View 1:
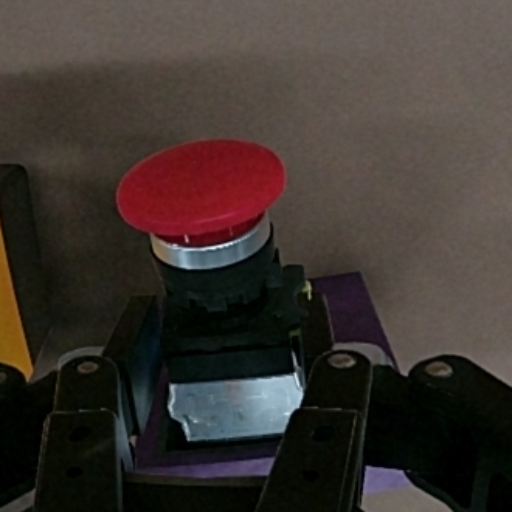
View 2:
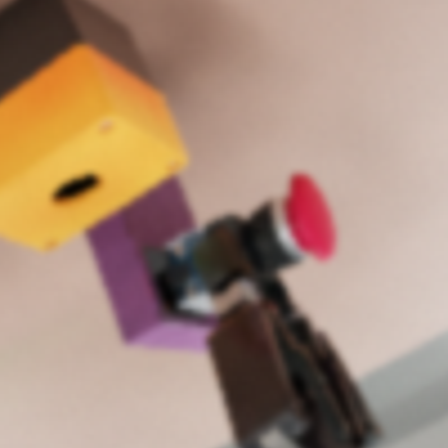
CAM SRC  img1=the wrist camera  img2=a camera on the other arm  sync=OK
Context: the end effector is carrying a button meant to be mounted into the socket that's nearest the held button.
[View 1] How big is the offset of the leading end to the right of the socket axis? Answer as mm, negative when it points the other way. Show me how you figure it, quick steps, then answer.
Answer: Leading end at (245, 405), socket at (231, 411)
Gap along the axis ≈ 1.7 mm
Pushed straight in, it lands at (246, 409)
Its miss has a component of 14.9 px to the right
Scale that way ≈ 3.38 px/mm
Offset = 14.9 / 3.38 = 4.4 mm
Final answer: 4.4
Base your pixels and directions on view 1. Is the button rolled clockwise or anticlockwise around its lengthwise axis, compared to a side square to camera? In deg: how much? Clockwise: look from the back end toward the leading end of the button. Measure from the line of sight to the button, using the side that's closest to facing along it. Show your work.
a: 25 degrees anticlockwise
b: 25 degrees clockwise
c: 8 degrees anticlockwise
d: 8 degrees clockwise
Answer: Across its leading end, its midline runs from (192, 410) to (299, 399)
Square to the camera, that would run from (192, 415) to (298, 394)
So it's rolled about 8° clockwise
Final answer: d
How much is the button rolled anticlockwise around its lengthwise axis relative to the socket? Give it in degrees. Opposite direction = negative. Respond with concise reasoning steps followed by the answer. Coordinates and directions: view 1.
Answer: Across its leading end, its midline runs from (192, 410) to (299, 399)
Matched to the socket, that would run from (192, 410) to (299, 398)
So it's rolled about 1° clockwise
Final answer: -1
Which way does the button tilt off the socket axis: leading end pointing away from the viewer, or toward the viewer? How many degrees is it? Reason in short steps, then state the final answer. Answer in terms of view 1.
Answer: Leading end at (245, 405)
50 mm back along its center line: (218, 271)
If it were straight, that would be at (217, 261)
The difference has a component of 9.5 px toward the viewer
At about 1.86 px/mm, that's 9.5 / 1.86 = 5.1 mm
Its back end leans asin(5.1 / 50) = 6° that way, so its leading end points away from the viewer
Final answer: 6 degrees away
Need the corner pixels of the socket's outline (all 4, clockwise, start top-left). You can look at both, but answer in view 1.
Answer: (172, 385), (290, 373), (299, 437), (165, 451)
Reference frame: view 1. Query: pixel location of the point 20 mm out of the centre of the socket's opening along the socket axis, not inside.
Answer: (220, 360)
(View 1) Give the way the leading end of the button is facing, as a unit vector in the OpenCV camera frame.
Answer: [0.11, 0.92, 0.37]
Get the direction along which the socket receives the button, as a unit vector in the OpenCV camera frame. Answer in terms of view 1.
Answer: [0.12, 0.96, 0.27]
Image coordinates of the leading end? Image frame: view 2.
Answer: (182, 282)
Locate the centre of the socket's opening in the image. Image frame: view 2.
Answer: (175, 283)
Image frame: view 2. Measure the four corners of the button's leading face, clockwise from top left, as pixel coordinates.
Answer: (158, 248), (190, 256), (205, 315), (173, 309)
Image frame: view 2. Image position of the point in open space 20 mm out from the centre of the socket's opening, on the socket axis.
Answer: (207, 262)
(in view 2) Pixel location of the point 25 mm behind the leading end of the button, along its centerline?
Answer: (224, 261)
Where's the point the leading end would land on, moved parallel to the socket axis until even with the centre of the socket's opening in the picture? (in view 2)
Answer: (179, 284)
